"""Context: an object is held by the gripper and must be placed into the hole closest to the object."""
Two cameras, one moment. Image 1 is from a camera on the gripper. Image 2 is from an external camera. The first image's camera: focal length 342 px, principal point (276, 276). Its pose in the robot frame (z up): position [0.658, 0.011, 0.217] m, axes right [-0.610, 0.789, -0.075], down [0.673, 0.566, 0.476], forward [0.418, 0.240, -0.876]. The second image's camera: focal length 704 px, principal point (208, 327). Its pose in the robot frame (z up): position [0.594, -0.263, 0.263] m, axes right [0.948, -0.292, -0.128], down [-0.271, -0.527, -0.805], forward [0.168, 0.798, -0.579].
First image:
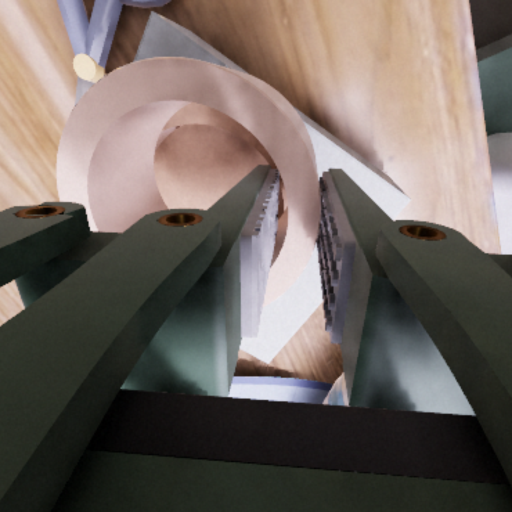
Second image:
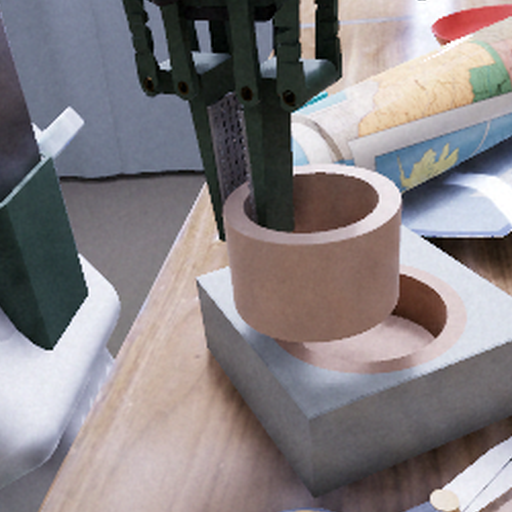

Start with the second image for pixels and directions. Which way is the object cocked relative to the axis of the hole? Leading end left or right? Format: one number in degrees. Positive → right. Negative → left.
0
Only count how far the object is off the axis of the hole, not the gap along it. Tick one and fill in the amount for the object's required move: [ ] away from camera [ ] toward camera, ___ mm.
Away from camera, 12.1 mm
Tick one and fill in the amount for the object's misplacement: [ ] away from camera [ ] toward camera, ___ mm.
Toward camera, 12.1 mm
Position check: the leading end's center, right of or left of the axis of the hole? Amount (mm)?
23.8 mm left
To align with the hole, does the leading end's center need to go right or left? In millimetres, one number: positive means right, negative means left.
23.8
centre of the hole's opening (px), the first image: (204, 211)
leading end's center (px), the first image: (223, 176)
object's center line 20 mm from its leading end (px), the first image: (212, 188)
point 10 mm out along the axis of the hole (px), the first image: (199, 217)
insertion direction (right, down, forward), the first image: [0.07, -0.48, 0.88]
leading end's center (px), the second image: (314, 294)
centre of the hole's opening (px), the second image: (363, 311)
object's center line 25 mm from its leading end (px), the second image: (312, 249)
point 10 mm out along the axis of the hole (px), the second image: (363, 294)
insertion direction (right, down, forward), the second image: [0.13, 0.81, 0.58]
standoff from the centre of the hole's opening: 19.6 mm
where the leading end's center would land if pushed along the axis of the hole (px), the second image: (316, 326)
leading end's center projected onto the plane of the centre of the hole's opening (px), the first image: (232, 167)
